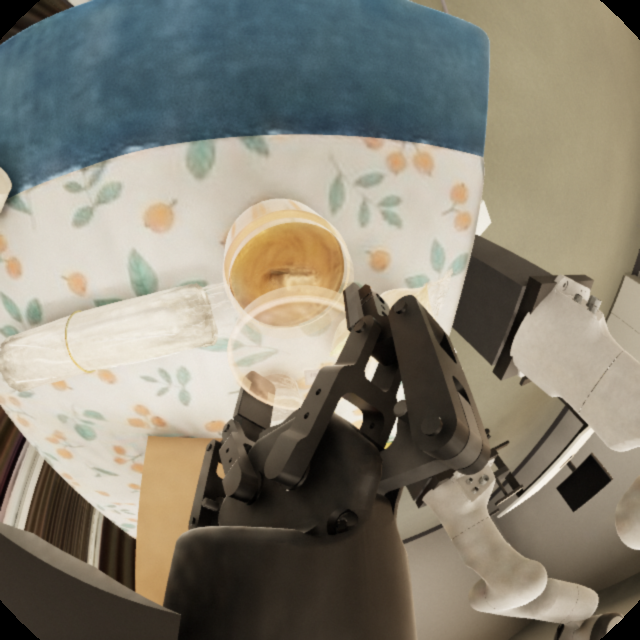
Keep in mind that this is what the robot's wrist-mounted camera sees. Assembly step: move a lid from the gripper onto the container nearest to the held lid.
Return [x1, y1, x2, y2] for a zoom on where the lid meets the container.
[90, 130, 390, 430]
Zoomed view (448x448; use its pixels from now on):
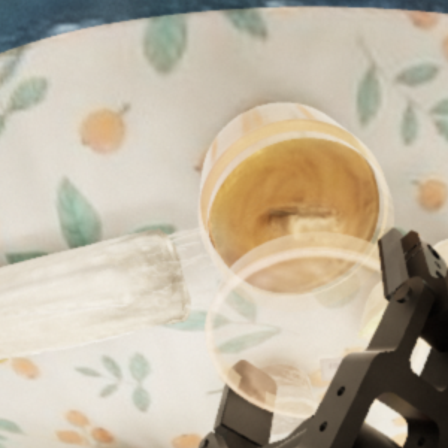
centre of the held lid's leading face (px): (317, 329)
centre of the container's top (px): (298, 219)
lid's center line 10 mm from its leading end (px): (318, 347)
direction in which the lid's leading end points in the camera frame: [-0.05, -0.54, 0.84]
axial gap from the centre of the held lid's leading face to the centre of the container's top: 34.9 mm
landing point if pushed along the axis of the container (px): (300, 282)
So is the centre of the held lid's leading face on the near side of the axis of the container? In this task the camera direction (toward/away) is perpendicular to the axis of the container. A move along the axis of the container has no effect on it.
no
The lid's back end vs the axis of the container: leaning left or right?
left
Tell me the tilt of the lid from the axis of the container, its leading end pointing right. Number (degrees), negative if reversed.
+12
